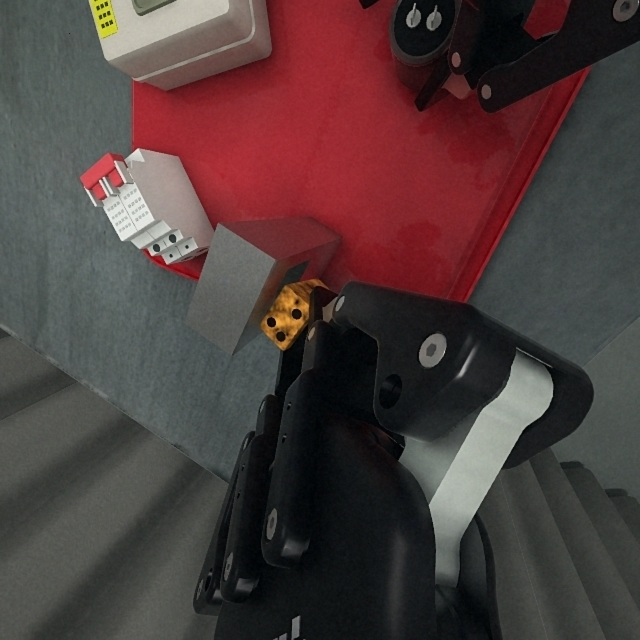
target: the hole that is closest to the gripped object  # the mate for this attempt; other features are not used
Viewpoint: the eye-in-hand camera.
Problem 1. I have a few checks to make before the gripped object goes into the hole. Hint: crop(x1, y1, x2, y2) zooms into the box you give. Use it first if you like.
crop(180, 220, 340, 380)
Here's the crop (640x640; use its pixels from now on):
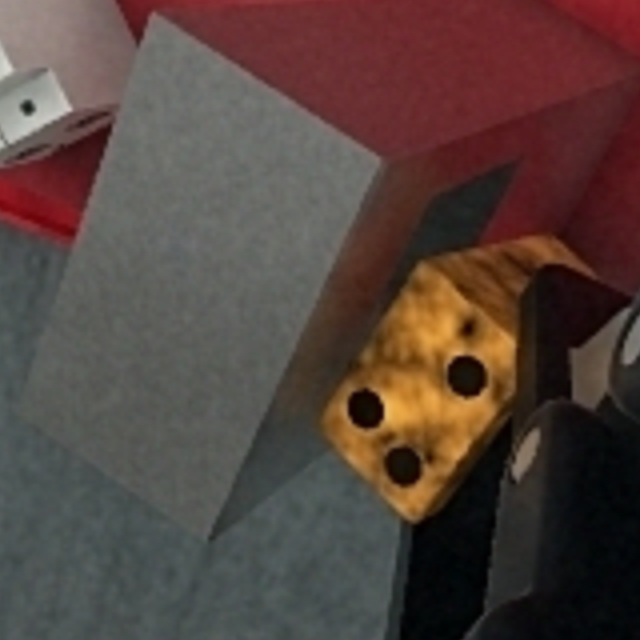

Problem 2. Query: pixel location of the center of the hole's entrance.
[436, 263]

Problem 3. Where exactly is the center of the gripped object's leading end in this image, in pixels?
[435, 323]

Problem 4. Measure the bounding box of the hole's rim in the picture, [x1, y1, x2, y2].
[338, 154, 524, 385]

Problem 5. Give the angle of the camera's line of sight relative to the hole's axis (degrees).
77.0

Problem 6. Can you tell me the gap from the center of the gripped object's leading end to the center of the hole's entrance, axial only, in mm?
5.7

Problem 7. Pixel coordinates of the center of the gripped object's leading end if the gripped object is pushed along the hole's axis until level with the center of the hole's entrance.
[399, 299]

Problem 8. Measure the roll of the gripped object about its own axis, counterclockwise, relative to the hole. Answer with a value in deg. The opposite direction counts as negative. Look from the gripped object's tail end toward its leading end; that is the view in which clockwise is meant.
-0.4

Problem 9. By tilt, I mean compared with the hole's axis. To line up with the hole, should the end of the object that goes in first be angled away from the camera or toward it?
toward

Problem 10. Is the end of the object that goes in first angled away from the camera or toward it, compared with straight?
away

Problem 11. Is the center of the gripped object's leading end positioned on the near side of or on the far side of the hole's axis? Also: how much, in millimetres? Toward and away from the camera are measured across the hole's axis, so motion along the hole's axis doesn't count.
Can't tell exactly from this view: probably between 9.0 mm to the near side and 2.0 mm to the far side. I'd look again from closer, or from another side.

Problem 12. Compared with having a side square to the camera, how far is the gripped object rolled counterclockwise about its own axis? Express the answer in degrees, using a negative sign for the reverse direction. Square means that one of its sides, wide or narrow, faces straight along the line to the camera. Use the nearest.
28.9

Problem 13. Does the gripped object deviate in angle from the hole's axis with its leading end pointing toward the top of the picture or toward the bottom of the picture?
Up

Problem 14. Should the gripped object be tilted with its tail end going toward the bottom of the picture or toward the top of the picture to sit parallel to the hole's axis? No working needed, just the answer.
Up

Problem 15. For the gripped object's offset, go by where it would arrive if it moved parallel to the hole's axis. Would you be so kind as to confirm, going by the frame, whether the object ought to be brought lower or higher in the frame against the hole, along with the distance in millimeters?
Higher, 6.7 mm
